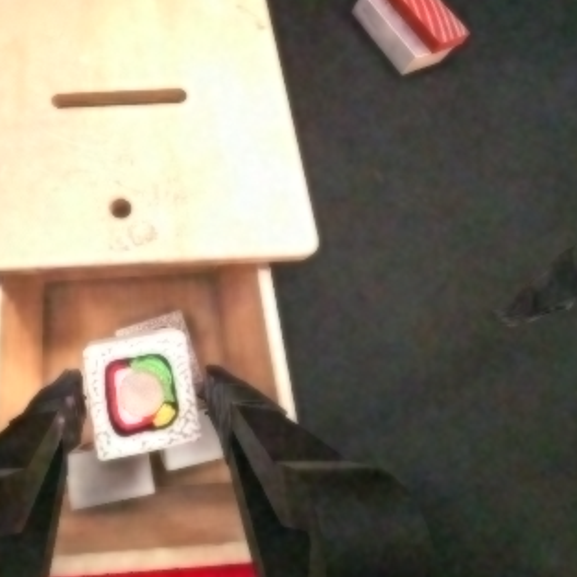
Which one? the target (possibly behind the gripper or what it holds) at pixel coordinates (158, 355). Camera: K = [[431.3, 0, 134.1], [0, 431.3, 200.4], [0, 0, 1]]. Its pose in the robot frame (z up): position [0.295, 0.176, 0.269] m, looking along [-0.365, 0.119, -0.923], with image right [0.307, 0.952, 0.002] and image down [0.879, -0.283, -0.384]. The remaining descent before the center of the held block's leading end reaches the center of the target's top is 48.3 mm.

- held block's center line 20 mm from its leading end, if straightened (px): (137, 382)
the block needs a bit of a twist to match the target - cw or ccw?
ccw
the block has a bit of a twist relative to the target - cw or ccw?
cw
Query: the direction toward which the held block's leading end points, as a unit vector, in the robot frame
[-0.16, -0.02, -0.99]
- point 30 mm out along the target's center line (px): (162, 351)
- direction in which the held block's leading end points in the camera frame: [-0.07, 0.24, 0.97]
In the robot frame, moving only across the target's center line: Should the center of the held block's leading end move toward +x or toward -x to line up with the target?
-x
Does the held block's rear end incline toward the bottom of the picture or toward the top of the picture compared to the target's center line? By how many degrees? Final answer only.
down, 8.6 deg
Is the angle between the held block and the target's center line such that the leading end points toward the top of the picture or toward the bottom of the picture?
up
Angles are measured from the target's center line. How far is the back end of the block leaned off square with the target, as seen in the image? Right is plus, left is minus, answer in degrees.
3.9°
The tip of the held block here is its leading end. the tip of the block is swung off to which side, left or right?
left
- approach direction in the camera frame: [0.00, 0.38, 0.92]
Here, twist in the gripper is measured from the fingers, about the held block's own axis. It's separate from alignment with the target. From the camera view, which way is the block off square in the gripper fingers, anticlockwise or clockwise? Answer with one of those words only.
anticlockwise
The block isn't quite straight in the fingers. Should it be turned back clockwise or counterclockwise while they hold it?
It should be turned back clockwise, 6.4 degrees.
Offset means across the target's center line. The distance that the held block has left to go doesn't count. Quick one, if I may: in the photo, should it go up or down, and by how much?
Up, 12.7 mm
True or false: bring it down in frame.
False
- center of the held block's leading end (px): (137, 382)
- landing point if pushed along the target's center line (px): (136, 382)
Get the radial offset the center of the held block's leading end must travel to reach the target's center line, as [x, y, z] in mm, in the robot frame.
[-8.6, 14.8, 0.0]
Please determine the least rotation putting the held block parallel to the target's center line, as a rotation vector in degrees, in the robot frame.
[1, -9, 0]
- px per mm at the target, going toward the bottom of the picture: 2.1
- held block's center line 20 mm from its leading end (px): (141, 391)
